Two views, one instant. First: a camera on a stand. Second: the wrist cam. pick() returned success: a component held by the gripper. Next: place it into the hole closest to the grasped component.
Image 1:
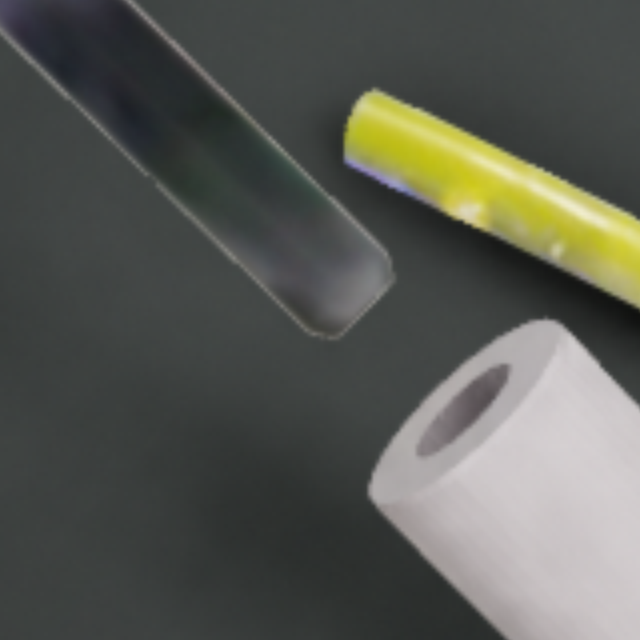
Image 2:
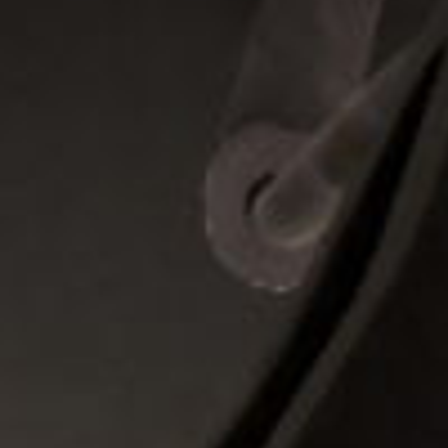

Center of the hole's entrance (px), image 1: [463, 410]
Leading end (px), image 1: [365, 309]
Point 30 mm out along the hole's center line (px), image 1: [164, 99]
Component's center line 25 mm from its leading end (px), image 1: [104, 54]
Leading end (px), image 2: [282, 219]
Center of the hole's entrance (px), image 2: [282, 208]
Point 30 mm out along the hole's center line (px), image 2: [295, 229]
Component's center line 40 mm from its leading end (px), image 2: [359, 149]
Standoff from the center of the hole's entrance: 10.3 mm
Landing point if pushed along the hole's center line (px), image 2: [278, 212]
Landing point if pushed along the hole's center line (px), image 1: [464, 412]

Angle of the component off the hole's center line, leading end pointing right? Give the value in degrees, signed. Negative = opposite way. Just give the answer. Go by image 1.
+1.9

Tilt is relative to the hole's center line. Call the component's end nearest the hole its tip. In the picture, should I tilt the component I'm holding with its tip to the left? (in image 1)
Yes

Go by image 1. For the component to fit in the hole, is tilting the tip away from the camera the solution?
Yes

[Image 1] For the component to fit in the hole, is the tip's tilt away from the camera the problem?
No

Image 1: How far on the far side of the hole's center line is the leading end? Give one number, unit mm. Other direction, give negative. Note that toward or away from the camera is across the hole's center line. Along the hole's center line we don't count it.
-0.7

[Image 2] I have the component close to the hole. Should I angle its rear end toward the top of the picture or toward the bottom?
Bottom

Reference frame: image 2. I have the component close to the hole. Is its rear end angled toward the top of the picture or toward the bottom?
Top

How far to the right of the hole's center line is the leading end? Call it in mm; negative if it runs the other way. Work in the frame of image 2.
-0.4

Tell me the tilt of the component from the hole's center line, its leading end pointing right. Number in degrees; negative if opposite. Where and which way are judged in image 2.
-7.9
